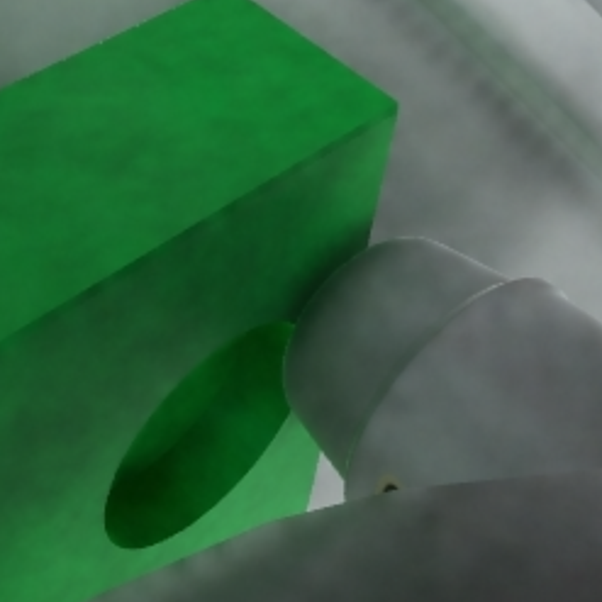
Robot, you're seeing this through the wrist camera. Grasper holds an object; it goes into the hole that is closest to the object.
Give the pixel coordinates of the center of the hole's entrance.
[211, 437]

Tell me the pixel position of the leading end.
[348, 313]

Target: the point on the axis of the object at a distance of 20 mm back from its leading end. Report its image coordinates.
[456, 403]

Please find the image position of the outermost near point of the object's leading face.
[314, 278]

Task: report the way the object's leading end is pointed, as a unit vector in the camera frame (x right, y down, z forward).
[-0.72, -0.58, 0.39]

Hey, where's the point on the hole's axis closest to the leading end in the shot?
[225, 449]

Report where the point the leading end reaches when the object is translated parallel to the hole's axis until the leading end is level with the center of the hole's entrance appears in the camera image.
[333, 302]

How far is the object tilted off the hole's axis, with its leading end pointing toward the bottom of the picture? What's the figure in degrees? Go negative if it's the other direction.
-2

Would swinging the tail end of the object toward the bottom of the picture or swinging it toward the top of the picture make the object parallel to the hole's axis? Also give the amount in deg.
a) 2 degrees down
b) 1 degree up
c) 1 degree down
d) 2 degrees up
d

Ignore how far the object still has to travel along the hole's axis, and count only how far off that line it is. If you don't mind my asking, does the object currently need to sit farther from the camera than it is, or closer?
closer

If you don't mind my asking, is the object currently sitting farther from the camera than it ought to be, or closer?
farther

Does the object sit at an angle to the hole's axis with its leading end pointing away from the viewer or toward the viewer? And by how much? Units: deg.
away, 5 degrees
